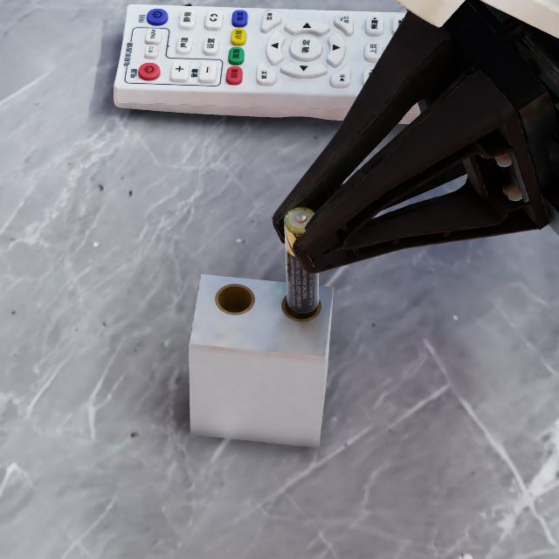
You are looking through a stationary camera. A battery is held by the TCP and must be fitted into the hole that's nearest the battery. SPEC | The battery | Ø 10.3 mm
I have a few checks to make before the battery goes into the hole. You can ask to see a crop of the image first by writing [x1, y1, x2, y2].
[250, 250, 350, 350]
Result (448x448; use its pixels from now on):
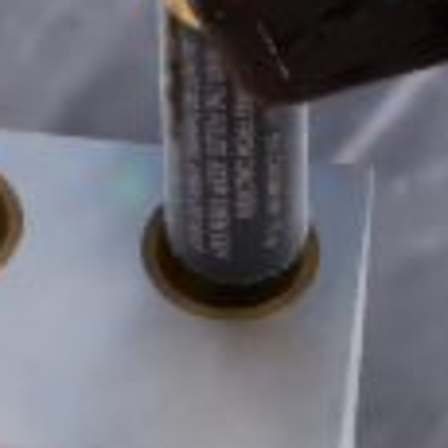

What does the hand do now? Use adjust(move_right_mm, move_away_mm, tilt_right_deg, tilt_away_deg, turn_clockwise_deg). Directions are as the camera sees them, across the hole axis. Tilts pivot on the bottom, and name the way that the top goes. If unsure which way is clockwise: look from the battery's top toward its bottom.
adjust(-0.4, 0.1, 3, 3, 0)
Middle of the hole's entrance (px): (230, 250)
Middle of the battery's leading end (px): (237, 230)
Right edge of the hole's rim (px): (305, 254)
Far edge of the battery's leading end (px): (240, 173)
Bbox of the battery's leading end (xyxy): [166, 173, 308, 288]
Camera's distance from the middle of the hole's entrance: 62.5 cm
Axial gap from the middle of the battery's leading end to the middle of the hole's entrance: 2.4 mm
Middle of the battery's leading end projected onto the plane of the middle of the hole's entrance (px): (236, 251)
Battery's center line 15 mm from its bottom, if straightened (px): (244, 100)
